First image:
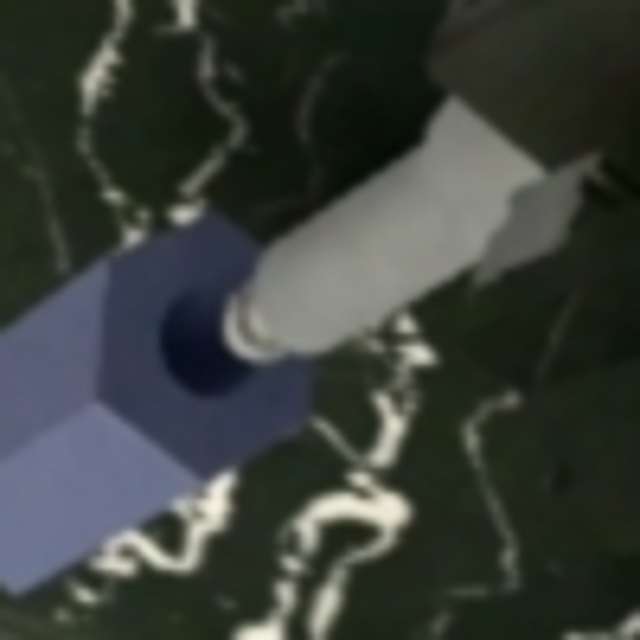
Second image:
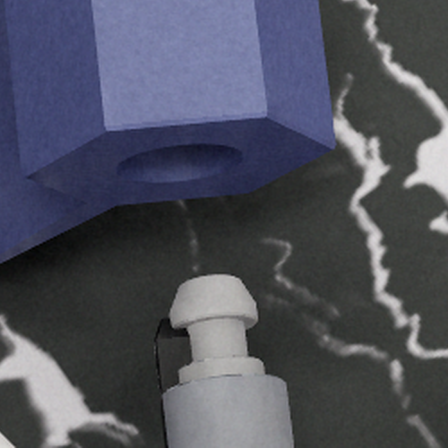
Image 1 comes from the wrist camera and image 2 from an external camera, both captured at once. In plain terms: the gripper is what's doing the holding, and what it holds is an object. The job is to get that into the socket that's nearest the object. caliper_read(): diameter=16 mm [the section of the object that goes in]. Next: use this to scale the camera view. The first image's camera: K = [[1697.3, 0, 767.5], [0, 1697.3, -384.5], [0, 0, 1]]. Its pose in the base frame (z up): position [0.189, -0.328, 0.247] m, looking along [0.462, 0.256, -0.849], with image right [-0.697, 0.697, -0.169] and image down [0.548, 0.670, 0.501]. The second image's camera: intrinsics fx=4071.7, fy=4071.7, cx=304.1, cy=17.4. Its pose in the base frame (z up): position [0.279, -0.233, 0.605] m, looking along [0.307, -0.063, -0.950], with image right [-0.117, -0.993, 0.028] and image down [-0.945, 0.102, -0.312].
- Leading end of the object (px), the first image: [248, 329]
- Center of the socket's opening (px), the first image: [210, 340]
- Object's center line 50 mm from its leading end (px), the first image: [462, 194]
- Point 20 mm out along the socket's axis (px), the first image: [286, 291]
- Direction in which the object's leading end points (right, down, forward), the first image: [-0.69, 0.54, 0.48]
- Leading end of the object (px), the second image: [209, 282]
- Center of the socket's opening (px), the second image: [179, 163]
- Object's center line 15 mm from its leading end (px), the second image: [223, 397]
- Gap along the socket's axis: 17.9 mm
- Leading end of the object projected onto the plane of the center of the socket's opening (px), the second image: [194, 147]
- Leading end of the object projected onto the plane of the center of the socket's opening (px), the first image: [180, 373]
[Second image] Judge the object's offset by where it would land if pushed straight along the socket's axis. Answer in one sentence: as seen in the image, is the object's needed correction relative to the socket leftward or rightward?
Its needed correction is leftward.
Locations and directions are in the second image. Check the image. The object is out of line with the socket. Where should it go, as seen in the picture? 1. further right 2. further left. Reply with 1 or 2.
2
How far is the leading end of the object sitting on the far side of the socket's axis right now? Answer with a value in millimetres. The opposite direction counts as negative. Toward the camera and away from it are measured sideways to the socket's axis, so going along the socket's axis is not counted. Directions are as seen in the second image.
-6.6
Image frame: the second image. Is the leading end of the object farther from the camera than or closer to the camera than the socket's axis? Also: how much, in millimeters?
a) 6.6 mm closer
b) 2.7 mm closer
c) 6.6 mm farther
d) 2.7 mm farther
a
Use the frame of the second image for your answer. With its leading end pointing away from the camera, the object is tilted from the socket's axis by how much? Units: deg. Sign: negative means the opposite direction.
1
